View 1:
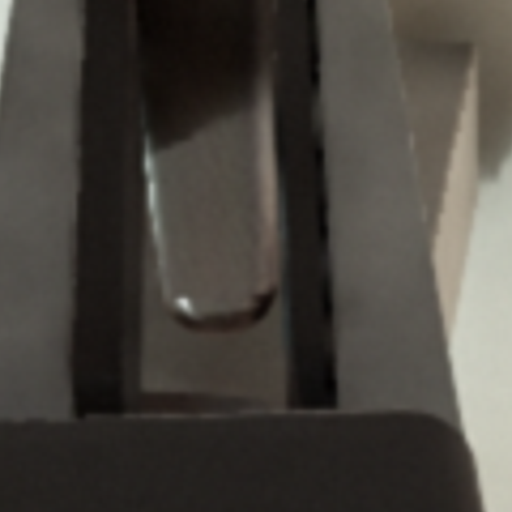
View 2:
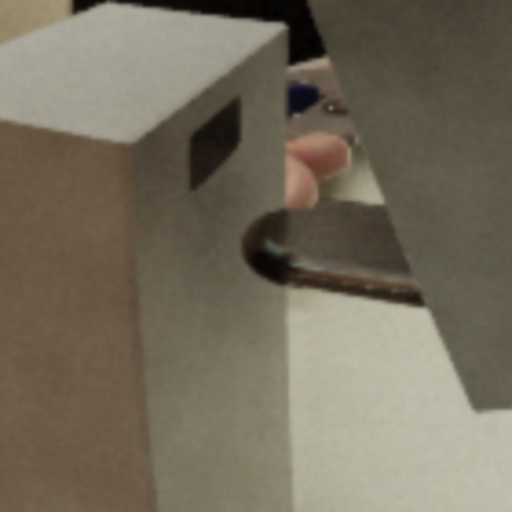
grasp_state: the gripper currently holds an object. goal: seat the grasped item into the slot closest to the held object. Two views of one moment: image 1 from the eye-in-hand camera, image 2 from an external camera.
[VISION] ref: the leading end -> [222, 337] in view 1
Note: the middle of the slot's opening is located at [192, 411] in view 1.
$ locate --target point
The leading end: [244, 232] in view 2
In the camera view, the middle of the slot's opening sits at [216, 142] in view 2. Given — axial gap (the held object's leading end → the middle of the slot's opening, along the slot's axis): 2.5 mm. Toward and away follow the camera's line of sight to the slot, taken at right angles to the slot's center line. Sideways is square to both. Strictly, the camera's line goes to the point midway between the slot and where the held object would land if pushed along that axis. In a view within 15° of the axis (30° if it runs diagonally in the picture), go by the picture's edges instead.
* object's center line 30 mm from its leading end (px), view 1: [197, 9]
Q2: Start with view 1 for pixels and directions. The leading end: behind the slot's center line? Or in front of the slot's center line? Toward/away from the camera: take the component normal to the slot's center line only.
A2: behind
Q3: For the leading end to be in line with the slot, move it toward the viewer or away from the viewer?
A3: toward
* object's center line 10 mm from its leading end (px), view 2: [375, 252]
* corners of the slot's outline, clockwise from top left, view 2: [188, 137], [240, 93], [240, 145], [189, 197]
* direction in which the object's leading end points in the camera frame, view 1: [0.05, 0.85, 0.52]
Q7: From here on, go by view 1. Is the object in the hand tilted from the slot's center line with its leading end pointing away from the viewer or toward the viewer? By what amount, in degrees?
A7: toward, 1°
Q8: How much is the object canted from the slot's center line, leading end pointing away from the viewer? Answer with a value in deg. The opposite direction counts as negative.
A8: -1
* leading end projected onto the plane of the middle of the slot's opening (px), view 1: [224, 361]
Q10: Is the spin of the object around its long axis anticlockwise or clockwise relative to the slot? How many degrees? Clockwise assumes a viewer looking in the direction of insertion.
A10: anticlockwise, 12°
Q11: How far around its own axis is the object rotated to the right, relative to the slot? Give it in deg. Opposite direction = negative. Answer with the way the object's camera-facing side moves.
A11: +12
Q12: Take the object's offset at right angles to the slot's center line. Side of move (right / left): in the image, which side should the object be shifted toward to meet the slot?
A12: Left
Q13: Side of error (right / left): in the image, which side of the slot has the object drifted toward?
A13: Right
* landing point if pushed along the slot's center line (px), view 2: [212, 227]
